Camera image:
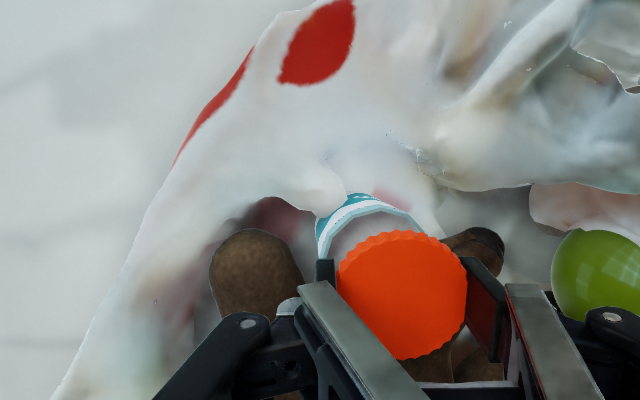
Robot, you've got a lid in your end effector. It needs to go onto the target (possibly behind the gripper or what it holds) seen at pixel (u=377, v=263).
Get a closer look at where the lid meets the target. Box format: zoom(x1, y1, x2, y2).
zoom(280, 110, 570, 400)
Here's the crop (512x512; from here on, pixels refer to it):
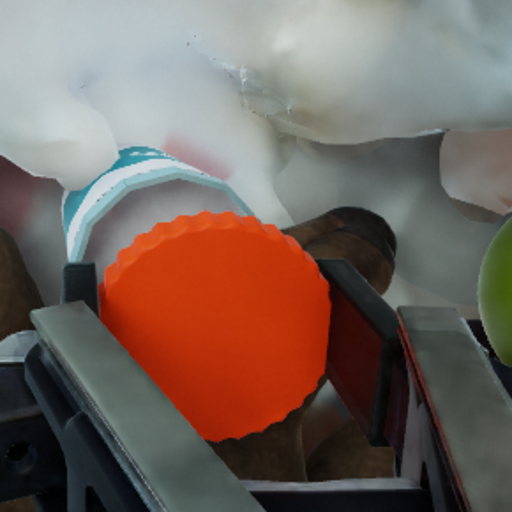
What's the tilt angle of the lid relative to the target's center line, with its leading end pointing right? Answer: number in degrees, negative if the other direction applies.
7.2
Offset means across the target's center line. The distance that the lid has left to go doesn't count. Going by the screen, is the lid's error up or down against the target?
The error is down on the screen.
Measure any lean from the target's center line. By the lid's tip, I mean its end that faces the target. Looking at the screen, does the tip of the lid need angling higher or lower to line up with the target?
Lower
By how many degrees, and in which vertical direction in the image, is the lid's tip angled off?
3.2° up
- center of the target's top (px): (172, 270)
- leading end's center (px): (207, 320)
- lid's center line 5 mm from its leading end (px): (212, 332)
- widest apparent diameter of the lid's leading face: 239 px
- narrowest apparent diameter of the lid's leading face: 211 px
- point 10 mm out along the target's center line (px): (184, 287)
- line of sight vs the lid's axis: 30.3°
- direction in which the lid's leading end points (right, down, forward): [-0.01, -0.28, 0.96]
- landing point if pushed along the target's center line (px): (195, 303)
